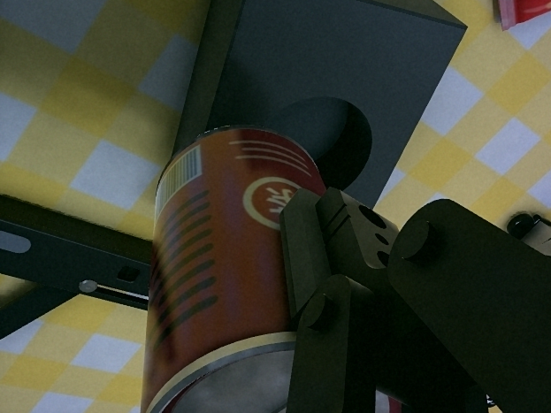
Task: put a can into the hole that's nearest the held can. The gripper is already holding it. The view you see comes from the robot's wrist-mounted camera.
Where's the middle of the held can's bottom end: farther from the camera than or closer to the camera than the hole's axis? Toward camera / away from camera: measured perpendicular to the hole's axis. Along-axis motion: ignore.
Closer
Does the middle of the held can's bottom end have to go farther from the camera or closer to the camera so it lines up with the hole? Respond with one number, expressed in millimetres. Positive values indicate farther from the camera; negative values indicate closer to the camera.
27.8
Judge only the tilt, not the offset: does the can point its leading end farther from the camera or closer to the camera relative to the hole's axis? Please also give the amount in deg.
Farther, 10 degrees
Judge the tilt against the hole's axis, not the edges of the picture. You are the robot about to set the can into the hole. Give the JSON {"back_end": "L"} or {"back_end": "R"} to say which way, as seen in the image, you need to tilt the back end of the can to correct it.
{"back_end": "R"}
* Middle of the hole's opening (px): [310, 155]
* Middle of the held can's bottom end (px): [240, 198]
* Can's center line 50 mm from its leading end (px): [259, 309]
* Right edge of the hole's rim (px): [370, 127]
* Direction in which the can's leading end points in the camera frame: [-0.15, -0.52, 0.84]
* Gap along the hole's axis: 37.8 mm
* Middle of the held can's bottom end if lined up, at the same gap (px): [345, 217]
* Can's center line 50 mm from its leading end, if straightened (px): [286, 325]
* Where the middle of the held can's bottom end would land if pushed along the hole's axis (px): [216, 133]
